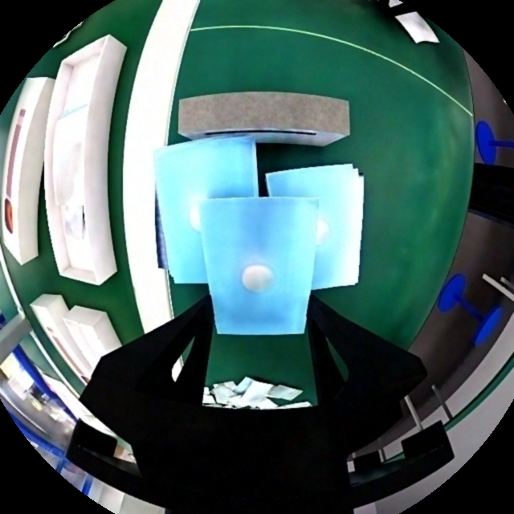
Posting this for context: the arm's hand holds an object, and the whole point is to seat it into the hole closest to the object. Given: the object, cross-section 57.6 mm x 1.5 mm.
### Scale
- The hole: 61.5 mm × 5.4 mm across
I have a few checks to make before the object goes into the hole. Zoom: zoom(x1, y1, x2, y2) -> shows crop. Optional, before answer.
zoom(80, 90, 400, 410)
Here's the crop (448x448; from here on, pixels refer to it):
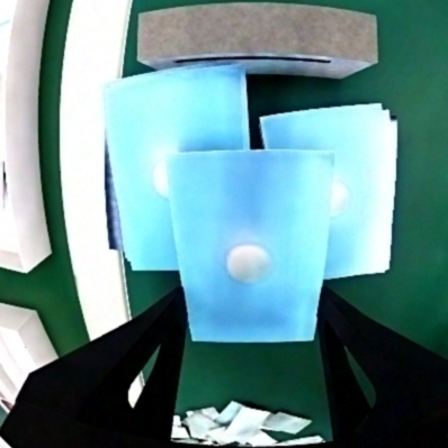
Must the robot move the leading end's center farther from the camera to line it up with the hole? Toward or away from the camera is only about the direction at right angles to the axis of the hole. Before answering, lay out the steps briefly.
Leading end at (249, 150), hole at (251, 57)
Gap along the axis ≈ 35.5 mm
Pushed straight in, it lands at (249, 45)
Its miss has a component of 11.8 px closer to the camera
Scale that way ≈ 0.65 px/mm
Offset = 11.8 / 0.65 = 18.2 mm
Answer: yes
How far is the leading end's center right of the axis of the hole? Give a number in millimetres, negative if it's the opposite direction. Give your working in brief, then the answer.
Leading end at (249, 150), hole at (251, 57)
Gap along the axis ≈ 35.5 mm
Pushed straight in, it lands at (249, 45)
Its miss has a component of 2.0 px left
Scale that way ≈ 2.85 px/mm
Offset = 2.0 / 2.85 = 0.7 mm
Answer: -0.7
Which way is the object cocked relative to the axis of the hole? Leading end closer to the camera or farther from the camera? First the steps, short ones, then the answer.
If it were straight, the object would be seen about 95° from end-on
It's seen about 98° from end-on
Its back end leans 98 - 95 = 3° farther from the camera, so its leading end points closer to the camera
Answer: closer
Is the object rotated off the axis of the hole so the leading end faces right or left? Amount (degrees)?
left, 1 degree
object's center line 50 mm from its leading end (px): (251, 278)
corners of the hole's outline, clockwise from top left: (171, 60), (332, 60), (328, 63), (175, 63)
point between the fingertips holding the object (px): (252, 298)
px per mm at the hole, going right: 2.6
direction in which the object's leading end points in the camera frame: [-0.02, -0.91, -0.41]
